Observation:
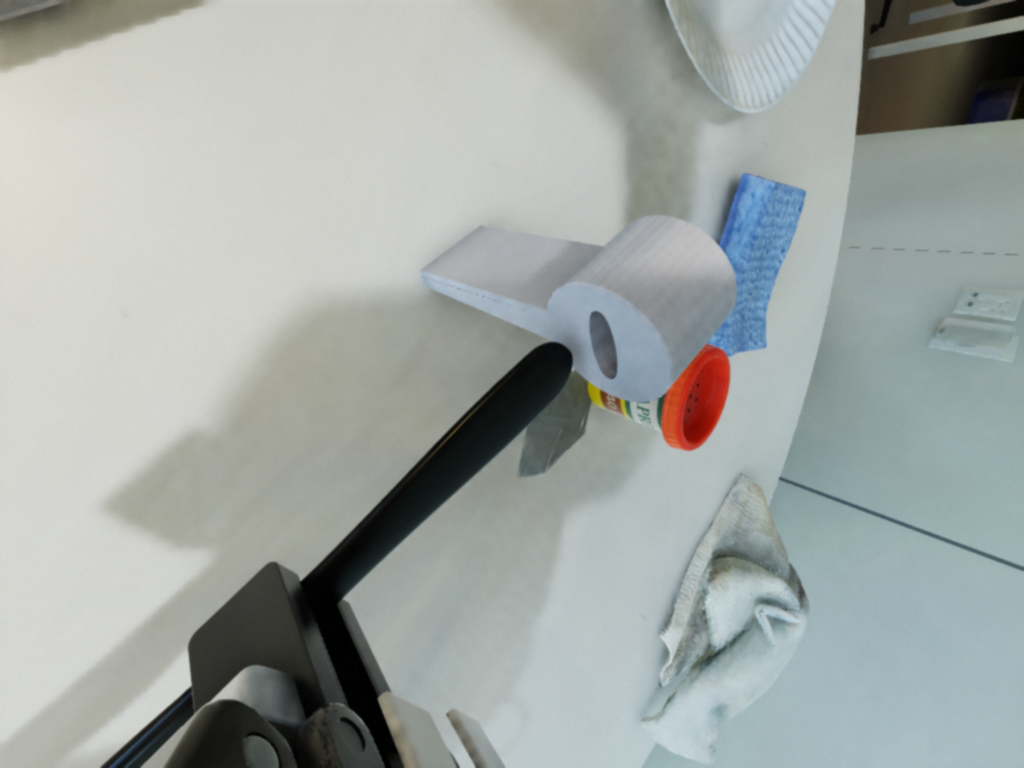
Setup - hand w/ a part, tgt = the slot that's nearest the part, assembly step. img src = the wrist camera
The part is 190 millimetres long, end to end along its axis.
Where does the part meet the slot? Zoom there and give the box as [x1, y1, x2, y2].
[320, 240, 640, 560]
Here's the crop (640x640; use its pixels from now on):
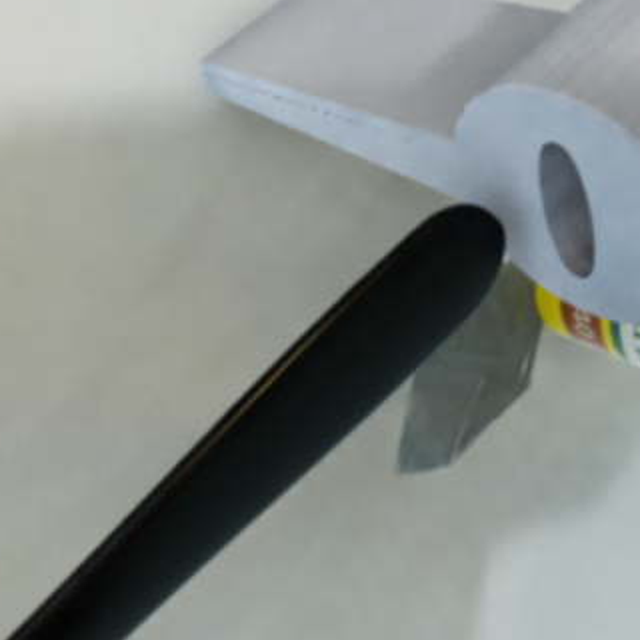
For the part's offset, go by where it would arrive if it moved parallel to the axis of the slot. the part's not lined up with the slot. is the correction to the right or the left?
to the right
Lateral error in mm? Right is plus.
-5.3 mm
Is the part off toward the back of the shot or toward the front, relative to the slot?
Toward the back
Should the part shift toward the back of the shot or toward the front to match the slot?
Toward the front
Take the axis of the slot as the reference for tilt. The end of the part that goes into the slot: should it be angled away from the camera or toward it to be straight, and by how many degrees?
Away from the camera, 9°
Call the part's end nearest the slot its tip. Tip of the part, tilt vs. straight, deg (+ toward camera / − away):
9°
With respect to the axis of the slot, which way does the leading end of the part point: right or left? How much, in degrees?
1° right
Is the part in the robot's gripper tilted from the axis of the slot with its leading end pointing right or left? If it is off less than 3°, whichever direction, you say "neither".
neither
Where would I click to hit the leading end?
[498, 225]
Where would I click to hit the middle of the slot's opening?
[567, 214]
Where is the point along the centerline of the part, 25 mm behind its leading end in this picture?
[359, 358]
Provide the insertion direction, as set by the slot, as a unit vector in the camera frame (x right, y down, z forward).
[0.66, -0.64, 0.39]
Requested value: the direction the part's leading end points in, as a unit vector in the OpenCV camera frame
[0.71, -0.67, 0.24]
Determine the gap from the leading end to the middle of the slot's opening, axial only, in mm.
5.8
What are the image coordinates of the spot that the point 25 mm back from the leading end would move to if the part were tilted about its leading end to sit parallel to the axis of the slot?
[368, 355]
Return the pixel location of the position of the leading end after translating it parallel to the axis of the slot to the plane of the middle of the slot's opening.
[525, 197]
